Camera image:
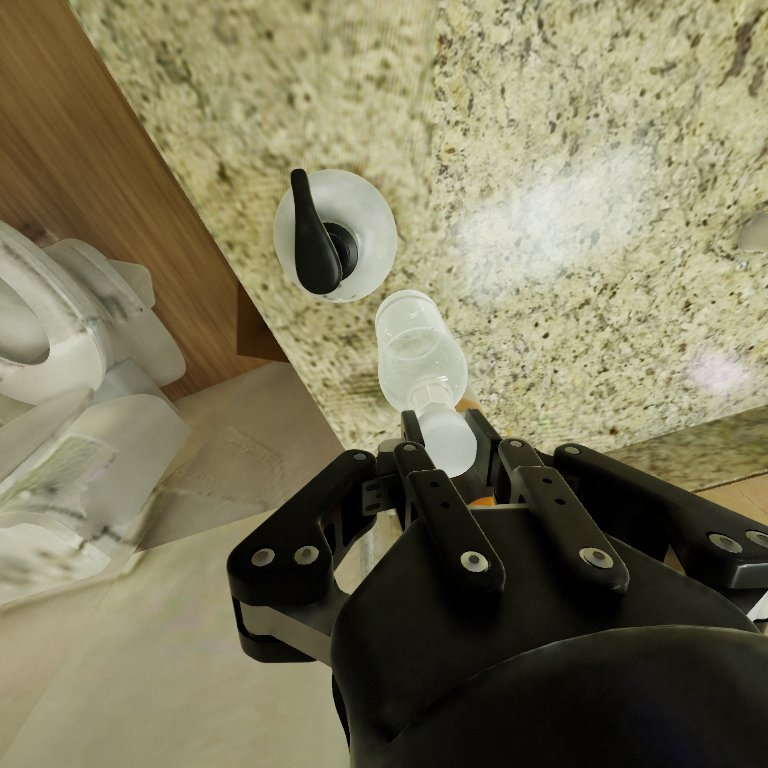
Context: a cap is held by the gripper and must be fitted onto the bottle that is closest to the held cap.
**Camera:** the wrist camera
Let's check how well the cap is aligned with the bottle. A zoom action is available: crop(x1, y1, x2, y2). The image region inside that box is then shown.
crop(380, 370, 510, 500)
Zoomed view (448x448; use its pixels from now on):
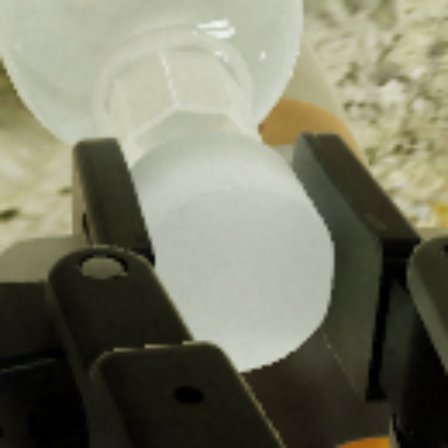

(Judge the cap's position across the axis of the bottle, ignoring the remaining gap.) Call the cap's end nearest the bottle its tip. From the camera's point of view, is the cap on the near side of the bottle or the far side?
The near side.

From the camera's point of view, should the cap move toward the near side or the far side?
Toward the far side.

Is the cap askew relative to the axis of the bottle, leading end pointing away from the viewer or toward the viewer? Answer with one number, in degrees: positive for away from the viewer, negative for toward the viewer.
12

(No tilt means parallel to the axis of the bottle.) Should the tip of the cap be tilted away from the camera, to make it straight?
No

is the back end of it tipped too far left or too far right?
right

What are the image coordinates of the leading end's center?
(206, 220)

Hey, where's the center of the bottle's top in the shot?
(190, 162)

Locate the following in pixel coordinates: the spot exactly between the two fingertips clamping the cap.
(201, 195)

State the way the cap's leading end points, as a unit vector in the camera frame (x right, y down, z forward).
[-0.04, -0.32, 0.95]

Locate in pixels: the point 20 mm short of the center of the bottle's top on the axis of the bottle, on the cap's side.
(214, 245)

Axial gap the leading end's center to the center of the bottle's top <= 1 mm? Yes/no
no

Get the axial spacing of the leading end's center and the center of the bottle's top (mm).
16.4

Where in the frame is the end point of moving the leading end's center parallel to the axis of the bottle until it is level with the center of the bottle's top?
(186, 153)
